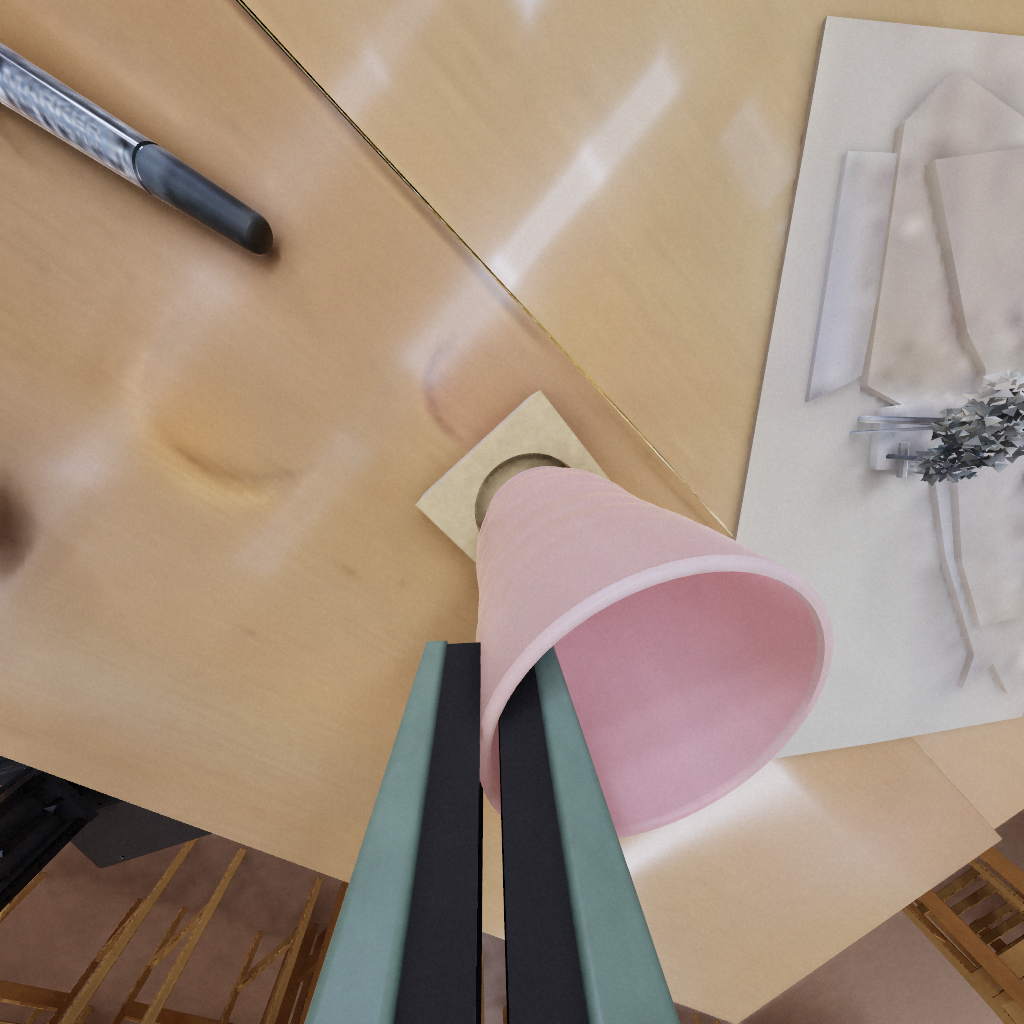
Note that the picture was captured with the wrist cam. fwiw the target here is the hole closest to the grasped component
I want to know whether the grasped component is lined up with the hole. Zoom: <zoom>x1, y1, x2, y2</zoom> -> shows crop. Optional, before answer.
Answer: <zoom>400, 420, 790, 810</zoom>
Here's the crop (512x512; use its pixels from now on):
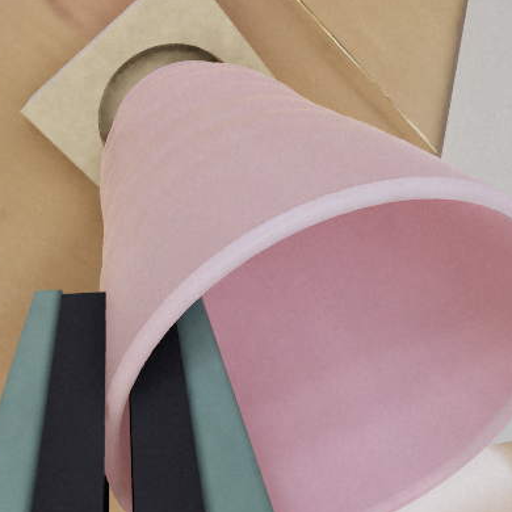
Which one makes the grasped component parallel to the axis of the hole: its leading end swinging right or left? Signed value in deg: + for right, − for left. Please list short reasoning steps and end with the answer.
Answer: Leading end at [187, 135]
50 mm back along its center line: [238, 205]
If it were straight, that would be at [226, 191]
The difference has a component of 13.4 px right
At about 3.6 px/mm, that's 13.4 / 3.6 = 3.7 mm
Its tail end leans asin(3.7 / 50) = 4° that way, so its leading end points left
Final answer: 4
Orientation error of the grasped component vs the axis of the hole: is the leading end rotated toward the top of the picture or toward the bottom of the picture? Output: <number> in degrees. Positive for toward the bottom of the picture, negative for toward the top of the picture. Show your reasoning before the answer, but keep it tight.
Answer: Leading end at [187, 135]
50 mm back along its center line: [238, 205]
If it were straight, that would be at [226, 191]
The difference has a component of 15.4 px toward the bottom of the picture
At about 3.39 px/mm, that's 15.4 / 3.39 = 4.5 mm
Its tail end leans asin(4.5 / 50) = 5° that way, so its leading end points toward the top of the picture
Final answer: -5
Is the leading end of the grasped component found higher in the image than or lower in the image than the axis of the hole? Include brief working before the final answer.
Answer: Leading end at [187, 135], hole at [173, 119]
Gap along the axis ≈ 17.8 mm
Pushed straight in, it lands at [178, 123]
Its miss has a component of 4.2 px toward the bottom of the picture
Scale that way ≈ 2.25 px/mm
Offset = 4.2 / 2.25 = 1.9 mm
Final answer: Lower
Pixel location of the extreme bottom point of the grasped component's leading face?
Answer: [183, 201]
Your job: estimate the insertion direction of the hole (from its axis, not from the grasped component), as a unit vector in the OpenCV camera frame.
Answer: [-0.11, -0.26, 0.96]
